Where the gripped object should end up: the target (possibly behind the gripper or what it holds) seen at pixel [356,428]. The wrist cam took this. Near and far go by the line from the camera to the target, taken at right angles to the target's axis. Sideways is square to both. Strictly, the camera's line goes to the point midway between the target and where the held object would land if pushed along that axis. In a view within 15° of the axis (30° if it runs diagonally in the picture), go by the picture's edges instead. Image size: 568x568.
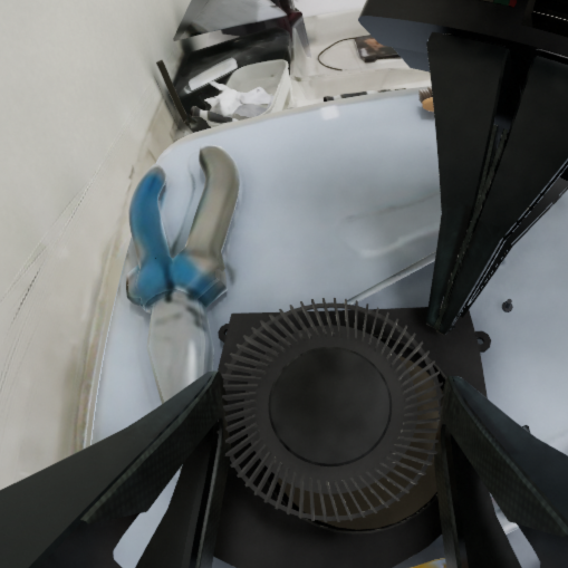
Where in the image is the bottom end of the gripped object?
(330, 408)
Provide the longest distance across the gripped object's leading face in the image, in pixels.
223
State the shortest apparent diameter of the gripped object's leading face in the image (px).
215
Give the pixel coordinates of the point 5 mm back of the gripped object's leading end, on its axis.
(329, 405)
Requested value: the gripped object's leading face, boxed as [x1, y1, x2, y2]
[219, 304, 442, 520]
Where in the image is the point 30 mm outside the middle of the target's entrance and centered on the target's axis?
(340, 400)
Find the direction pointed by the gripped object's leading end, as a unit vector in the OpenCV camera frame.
[-0.02, 0.47, 0.88]
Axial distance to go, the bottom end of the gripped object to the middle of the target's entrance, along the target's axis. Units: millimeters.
Can't tell exactly from nearly end-on: probably 11 to 24 mm. A look from the side would help.
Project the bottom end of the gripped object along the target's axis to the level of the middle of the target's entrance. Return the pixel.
(339, 421)
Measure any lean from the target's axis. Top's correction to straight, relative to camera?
10.4° away from the camera.
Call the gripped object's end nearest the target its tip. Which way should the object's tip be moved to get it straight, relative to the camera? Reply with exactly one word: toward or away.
toward
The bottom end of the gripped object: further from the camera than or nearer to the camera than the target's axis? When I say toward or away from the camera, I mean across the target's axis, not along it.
Further
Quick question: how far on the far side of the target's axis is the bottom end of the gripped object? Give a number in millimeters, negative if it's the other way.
5
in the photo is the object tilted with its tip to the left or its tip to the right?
left
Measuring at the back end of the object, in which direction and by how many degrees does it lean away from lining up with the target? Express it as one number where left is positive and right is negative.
-4.4°
